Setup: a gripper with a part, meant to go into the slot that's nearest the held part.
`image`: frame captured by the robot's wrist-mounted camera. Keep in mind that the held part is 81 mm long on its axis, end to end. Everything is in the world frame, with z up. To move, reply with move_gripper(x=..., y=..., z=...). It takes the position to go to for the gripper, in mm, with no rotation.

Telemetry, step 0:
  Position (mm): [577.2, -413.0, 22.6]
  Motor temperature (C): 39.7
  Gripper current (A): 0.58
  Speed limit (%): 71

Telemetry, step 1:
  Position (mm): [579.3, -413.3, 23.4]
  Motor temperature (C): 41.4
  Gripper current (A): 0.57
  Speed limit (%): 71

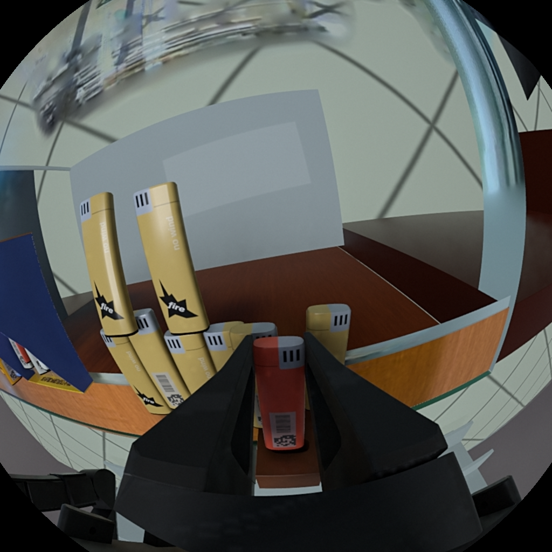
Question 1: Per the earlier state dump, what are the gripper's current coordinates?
[579.3, -413.3, 23.4]

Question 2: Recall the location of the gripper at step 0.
[577.2, -413.0, 22.6]
